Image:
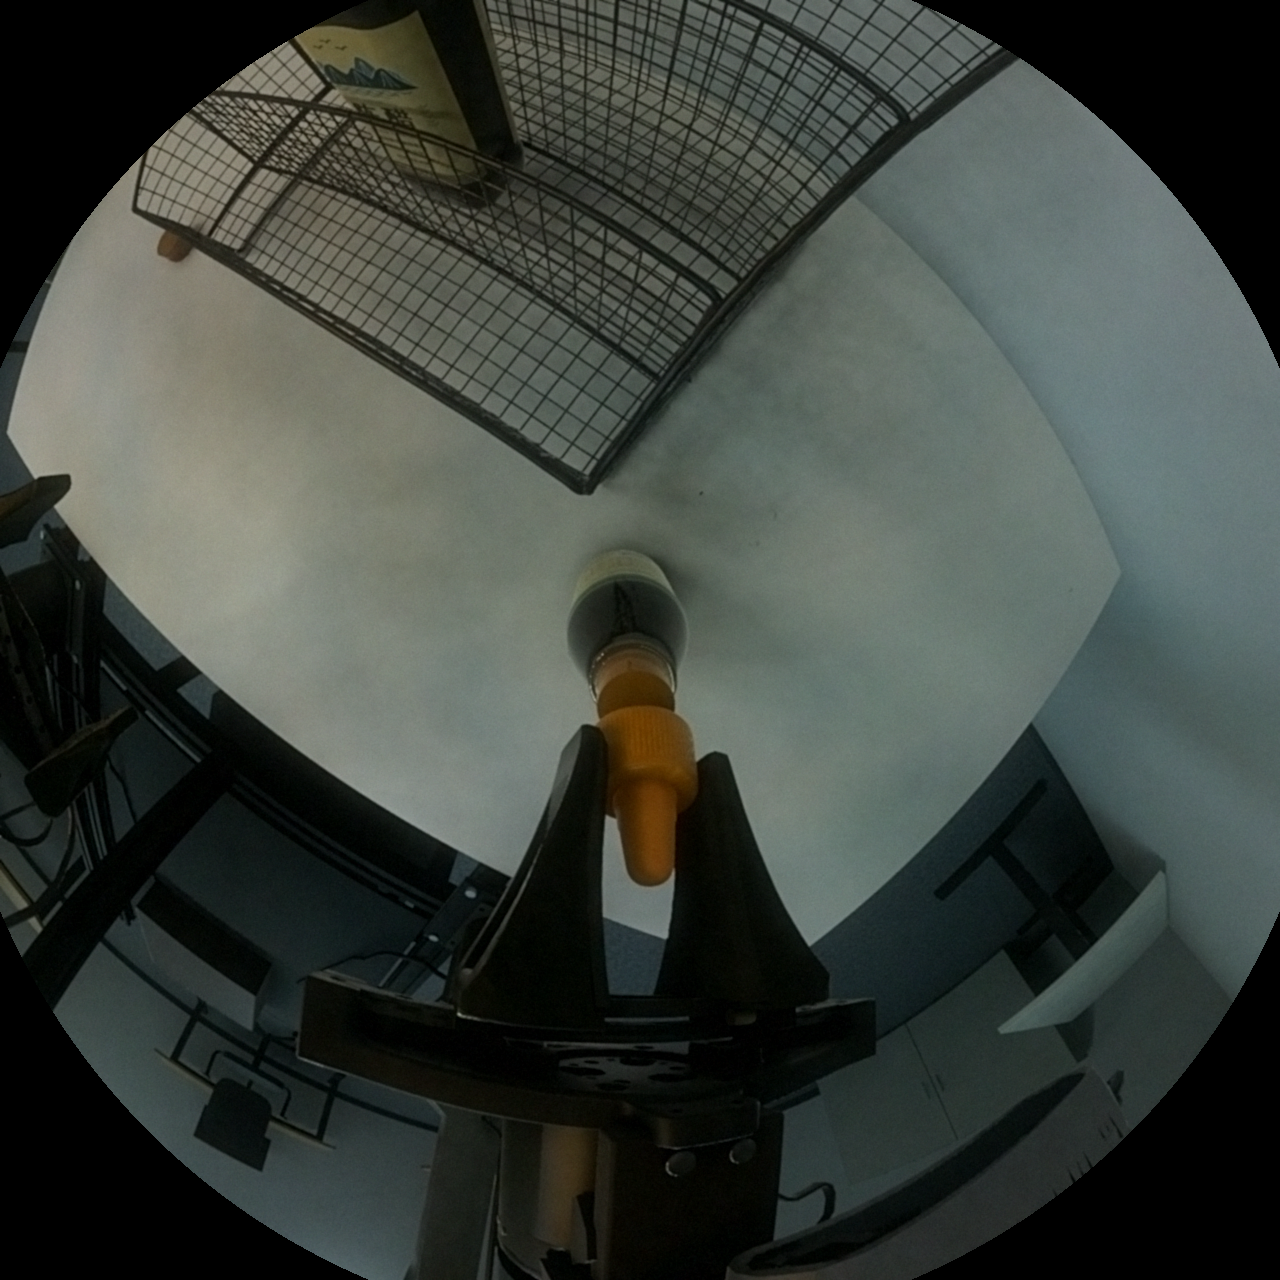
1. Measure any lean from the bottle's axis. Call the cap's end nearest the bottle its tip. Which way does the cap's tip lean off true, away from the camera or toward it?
Toward

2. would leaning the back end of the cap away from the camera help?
no

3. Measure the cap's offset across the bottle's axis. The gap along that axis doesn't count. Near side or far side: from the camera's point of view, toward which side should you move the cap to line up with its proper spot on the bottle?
Near side

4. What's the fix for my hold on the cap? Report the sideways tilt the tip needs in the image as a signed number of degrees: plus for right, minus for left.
-2°
